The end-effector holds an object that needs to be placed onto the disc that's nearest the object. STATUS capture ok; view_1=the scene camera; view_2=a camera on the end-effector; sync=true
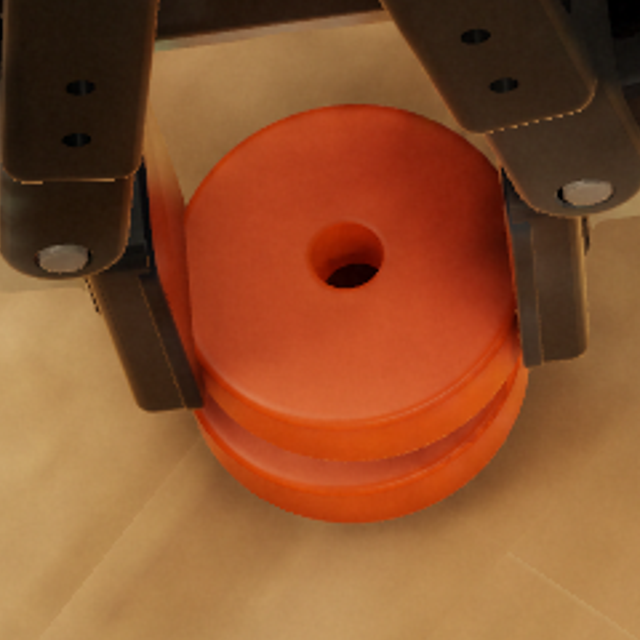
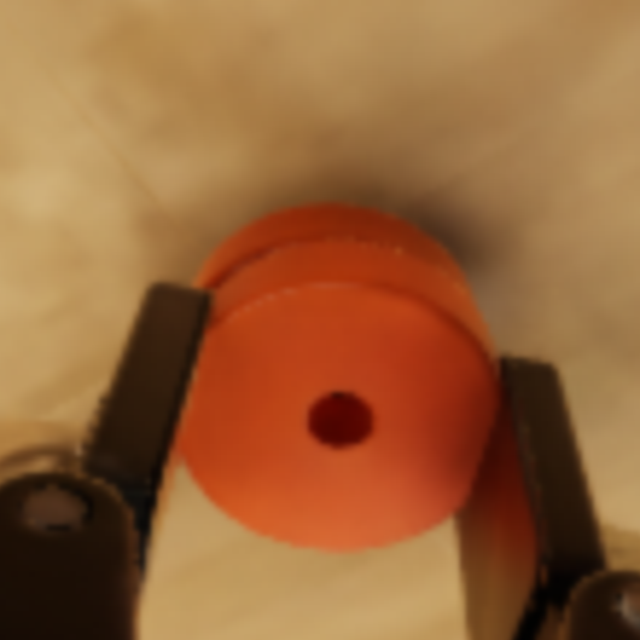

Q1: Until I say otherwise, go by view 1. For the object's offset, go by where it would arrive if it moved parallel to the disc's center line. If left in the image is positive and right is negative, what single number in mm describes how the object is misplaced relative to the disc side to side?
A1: -1.6 mm
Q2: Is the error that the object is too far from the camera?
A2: Yes
